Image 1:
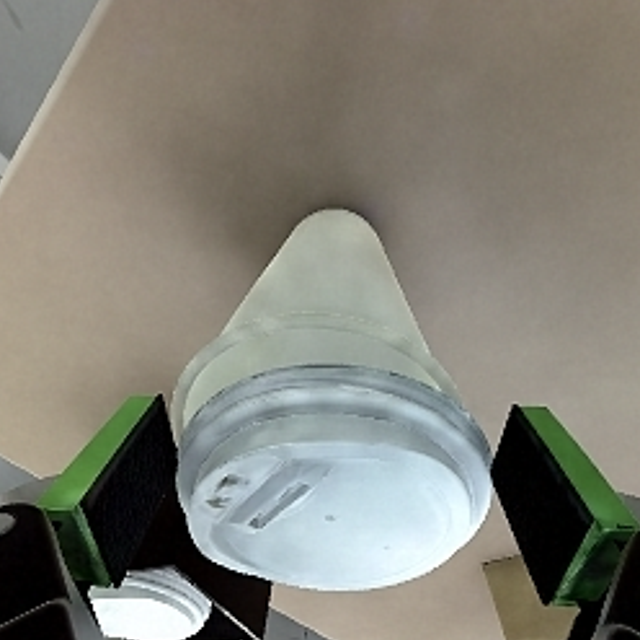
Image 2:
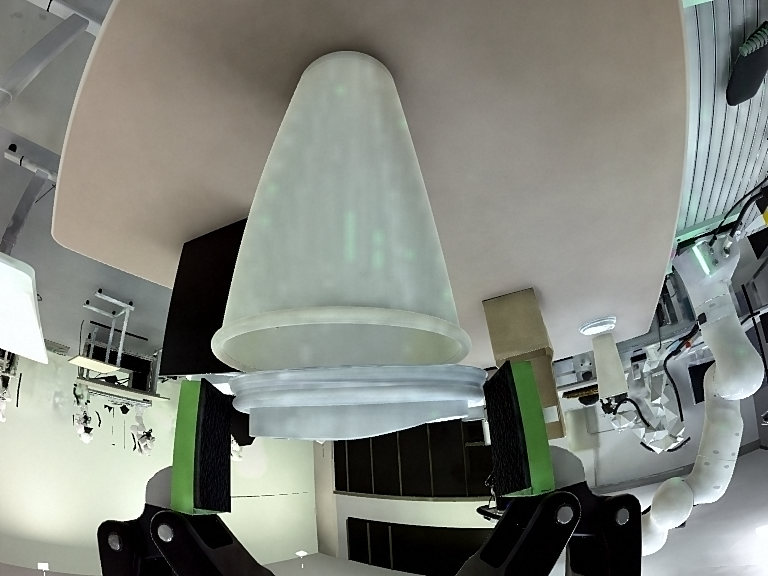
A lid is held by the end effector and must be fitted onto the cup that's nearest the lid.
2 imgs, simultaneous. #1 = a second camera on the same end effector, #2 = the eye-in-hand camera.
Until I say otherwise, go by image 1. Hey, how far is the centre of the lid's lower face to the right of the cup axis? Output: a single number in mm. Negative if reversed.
5.3
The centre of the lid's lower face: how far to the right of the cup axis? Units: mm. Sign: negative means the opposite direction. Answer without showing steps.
5.3
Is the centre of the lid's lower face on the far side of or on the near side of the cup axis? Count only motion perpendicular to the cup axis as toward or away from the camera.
Far side
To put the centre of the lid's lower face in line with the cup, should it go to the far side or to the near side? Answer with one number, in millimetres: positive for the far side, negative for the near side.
-7.8
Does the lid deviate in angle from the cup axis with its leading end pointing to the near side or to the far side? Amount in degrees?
1.4 deg to the near side
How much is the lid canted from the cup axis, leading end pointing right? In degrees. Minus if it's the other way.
-0.6
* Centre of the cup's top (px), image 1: (316, 452)
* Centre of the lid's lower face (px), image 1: (331, 489)
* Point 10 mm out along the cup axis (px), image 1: (314, 477)
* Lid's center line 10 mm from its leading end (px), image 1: (330, 518)
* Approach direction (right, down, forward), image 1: [0.06, -0.66, 0.75]
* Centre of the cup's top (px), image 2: (342, 364)
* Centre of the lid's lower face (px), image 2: (358, 389)
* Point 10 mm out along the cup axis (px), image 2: (342, 392)
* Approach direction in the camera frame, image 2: [-0.05, -0.90, 0.43]
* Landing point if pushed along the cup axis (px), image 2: (357, 368)
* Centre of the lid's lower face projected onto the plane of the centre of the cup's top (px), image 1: (332, 471)
